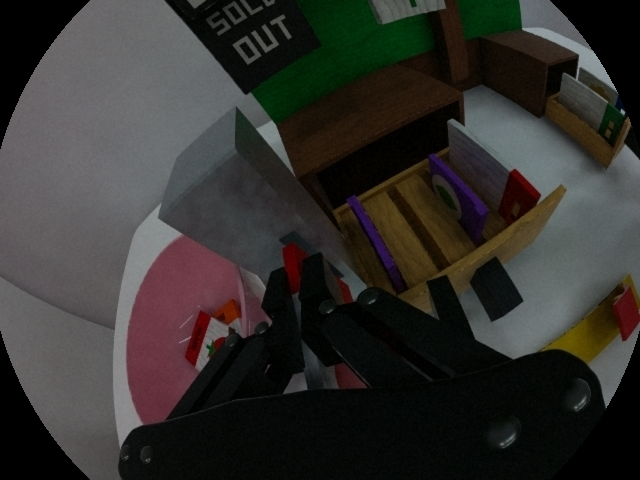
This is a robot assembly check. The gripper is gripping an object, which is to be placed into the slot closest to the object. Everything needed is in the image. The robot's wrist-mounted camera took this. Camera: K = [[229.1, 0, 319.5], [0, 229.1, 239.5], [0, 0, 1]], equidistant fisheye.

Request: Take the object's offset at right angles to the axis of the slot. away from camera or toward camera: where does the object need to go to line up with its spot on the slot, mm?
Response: toward camera, 1.6 mm
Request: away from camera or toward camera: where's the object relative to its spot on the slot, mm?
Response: away from camera, 1.6 mm
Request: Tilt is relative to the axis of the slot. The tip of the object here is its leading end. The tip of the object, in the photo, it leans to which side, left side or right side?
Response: right
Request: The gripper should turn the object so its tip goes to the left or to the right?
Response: So the tip goes to the left.
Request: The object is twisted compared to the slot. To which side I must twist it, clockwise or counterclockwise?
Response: Clockwise
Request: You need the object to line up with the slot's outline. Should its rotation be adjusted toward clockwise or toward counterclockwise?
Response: It should be adjusted toward clockwise.
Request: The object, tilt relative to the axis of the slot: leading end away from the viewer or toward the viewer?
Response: Away
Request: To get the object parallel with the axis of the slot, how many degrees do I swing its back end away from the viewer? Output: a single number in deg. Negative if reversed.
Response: 2
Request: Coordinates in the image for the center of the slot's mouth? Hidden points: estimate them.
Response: [318, 261]
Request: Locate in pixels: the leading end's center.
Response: [321, 270]
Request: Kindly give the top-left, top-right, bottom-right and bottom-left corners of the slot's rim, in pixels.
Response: [277, 240], [294, 230], [345, 276], [333, 282]
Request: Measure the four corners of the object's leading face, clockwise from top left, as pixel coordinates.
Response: [281, 248], [292, 241], [348, 285], [339, 289]
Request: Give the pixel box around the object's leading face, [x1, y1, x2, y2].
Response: [281, 241, 348, 289]
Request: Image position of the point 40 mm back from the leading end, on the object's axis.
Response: [345, 363]
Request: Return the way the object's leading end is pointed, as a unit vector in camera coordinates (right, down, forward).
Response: [-0.22, -0.75, 0.62]
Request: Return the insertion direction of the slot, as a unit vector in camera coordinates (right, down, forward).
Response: [-0.29, -0.76, 0.59]
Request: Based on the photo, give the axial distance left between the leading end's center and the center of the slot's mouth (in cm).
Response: 0.35 cm
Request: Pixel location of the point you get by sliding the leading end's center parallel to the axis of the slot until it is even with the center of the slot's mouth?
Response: [318, 263]
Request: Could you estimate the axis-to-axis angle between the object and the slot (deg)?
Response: 5°
